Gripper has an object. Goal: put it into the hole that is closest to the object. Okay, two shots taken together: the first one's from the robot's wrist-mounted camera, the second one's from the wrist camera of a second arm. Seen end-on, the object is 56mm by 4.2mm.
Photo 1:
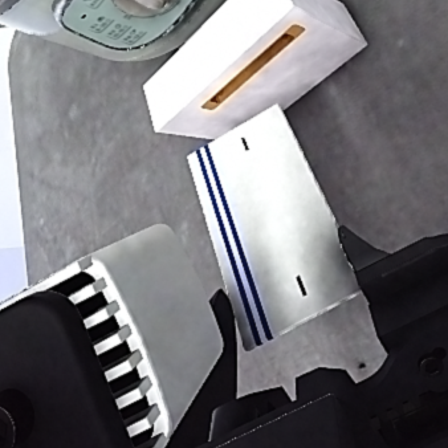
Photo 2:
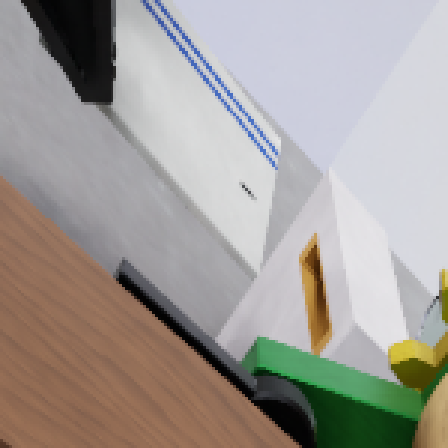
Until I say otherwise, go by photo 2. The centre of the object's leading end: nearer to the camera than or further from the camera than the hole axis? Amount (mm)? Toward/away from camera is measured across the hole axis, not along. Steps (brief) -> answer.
Photo 2: leading end at (267, 212), hole at (314, 294)
Photo 1: leading end at (233, 130), hole at (250, 70)
Let g be the gap along the axis, d the offset away from photo 2's camera, and s the offset to the right in photo 2
s ≈ 7.1 mm
In photo 2 it looks 29.2 mm out along the axis: 0.94 g + 0.34 d = 29.2
In photo 1 it looks -20.5 mm across the axis (right is positive): -0.68 d - 0.74 s = -20.5
Solving: g = 23.0 mm, d = 22.4 mm
So: further, 22.4 mm

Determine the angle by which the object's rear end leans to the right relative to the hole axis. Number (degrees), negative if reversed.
4

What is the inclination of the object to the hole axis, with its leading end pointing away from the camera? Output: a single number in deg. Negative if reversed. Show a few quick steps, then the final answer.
If it were straight, the object would be seen about 73° from end-on
It's seen about 67° from end-on
Its rear end leans 73 - 67 = 6° nearer to the camera, so its leading end points further from the camera
So: 6

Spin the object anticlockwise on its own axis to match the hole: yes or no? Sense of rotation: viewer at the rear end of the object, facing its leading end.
yes
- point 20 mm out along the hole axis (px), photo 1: (263, 101)
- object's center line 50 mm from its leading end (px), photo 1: (266, 216)
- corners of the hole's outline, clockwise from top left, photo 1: (208, 101), (285, 32), (295, 37), (219, 103)
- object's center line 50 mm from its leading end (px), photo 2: (167, 91)
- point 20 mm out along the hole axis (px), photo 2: (275, 254)
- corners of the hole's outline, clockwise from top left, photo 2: (316, 241), (329, 328), (313, 349), (301, 263)
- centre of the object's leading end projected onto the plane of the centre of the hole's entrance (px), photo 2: (311, 258)
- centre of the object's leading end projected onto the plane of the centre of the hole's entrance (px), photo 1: (220, 95)
